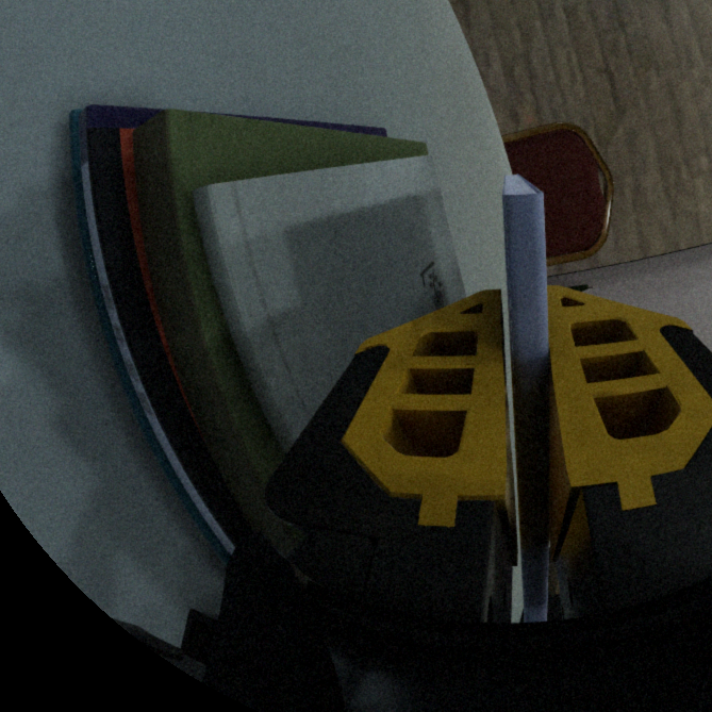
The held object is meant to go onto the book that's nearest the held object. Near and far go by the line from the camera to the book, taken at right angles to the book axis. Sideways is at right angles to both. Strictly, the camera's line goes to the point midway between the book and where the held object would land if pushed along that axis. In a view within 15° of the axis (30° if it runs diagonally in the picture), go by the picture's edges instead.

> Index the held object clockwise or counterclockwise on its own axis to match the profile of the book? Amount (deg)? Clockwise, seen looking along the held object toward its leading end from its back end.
counterclockwise, 2°

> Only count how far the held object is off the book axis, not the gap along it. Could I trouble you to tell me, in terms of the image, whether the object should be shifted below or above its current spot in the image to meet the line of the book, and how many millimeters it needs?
Above, 21.0 mm

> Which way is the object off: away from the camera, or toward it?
toward

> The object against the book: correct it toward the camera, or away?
away

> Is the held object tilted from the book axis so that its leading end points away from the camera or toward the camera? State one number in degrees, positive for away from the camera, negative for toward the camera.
-16

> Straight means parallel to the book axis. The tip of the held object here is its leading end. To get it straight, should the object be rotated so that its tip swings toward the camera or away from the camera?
Away from the camera
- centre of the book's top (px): [428, 399]
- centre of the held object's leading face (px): [517, 447]
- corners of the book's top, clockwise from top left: [208, 183], [433, 153], [512, 457], [442, 647]
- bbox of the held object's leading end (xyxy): [501, 174, 527, 696]
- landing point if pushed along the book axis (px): [425, 445]
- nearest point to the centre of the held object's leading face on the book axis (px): [517, 398]
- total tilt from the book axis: 16°
